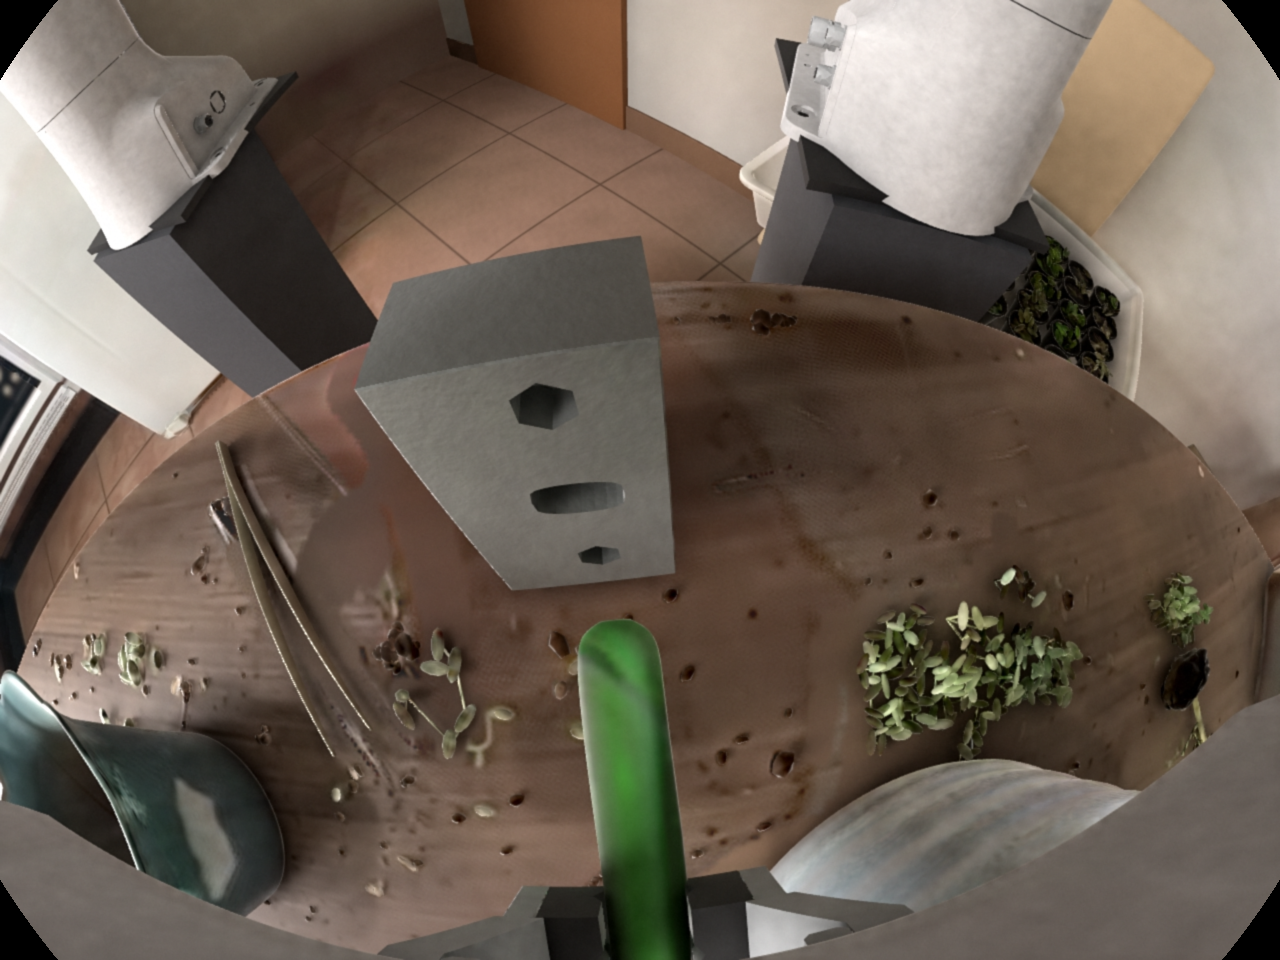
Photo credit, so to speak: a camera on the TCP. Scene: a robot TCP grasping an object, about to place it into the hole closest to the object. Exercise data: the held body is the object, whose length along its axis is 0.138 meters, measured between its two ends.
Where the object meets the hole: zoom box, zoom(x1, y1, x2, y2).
zoom(330, 400, 880, 950)
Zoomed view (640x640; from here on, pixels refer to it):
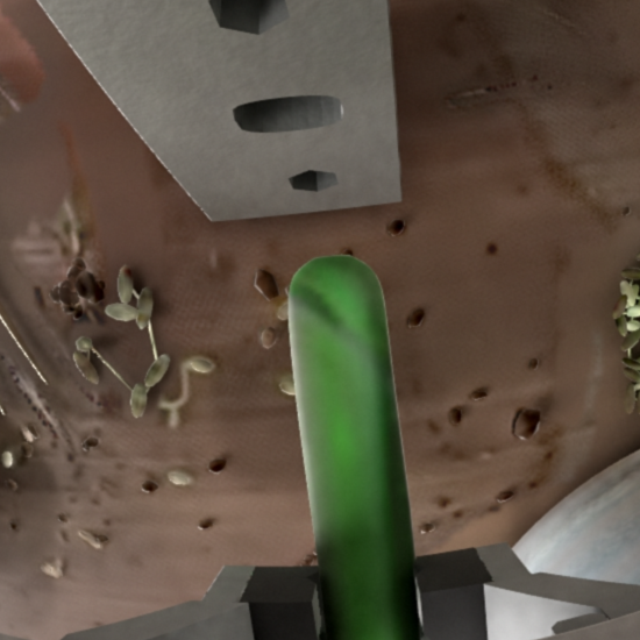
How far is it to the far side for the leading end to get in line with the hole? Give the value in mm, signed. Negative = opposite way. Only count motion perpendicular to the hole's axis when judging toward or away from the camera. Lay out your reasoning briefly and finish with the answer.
Leading end at (331, 258), hole at (288, 114)
Gap along the axis ≈ 30.9 mm
Pushed straight in, it lands at (320, 99)
Its miss has a component of 14.2 px to the near side
Scale that way ≈ 2.74 px/mm
Offset = 14.2 / 2.74 = 5.2 mm
So: +5.2
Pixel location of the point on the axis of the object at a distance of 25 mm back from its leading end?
(345, 410)
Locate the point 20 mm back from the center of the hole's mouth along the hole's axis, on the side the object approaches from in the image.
(292, 211)
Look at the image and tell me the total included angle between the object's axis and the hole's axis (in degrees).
1
